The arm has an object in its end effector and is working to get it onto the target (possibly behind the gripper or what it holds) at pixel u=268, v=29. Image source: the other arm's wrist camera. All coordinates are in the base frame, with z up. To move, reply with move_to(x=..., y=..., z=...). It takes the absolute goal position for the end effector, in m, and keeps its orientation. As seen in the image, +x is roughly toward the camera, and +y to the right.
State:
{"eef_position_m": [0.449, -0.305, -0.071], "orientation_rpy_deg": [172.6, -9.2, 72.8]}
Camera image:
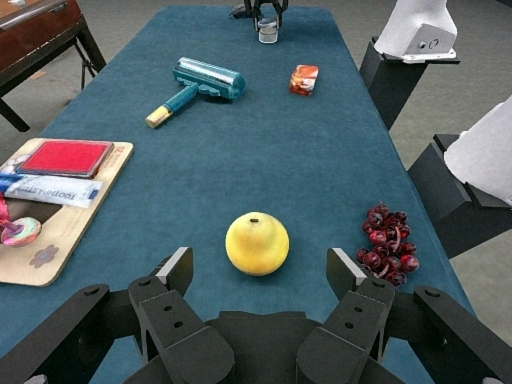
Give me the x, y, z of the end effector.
[0.449, -0.305, -0.071]
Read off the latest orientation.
[172.6, -9.2, 72.8]
